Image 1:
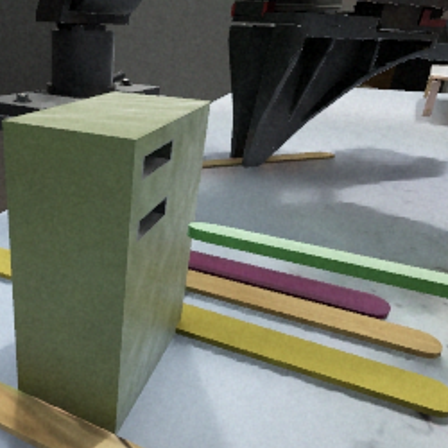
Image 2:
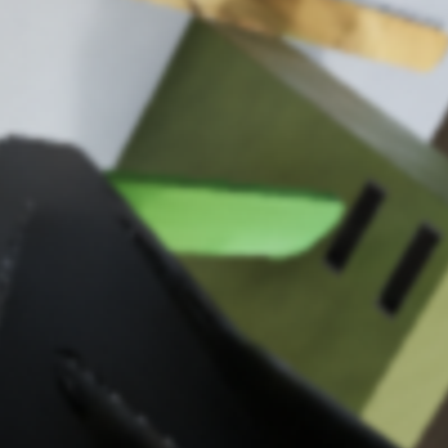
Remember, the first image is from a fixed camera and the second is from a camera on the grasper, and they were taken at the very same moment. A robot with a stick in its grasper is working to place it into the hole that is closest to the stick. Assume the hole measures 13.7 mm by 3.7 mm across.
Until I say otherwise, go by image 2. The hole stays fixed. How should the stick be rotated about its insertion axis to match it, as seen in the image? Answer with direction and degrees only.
counterclockwise 16 degrees

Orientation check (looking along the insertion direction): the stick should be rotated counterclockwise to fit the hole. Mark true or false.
True
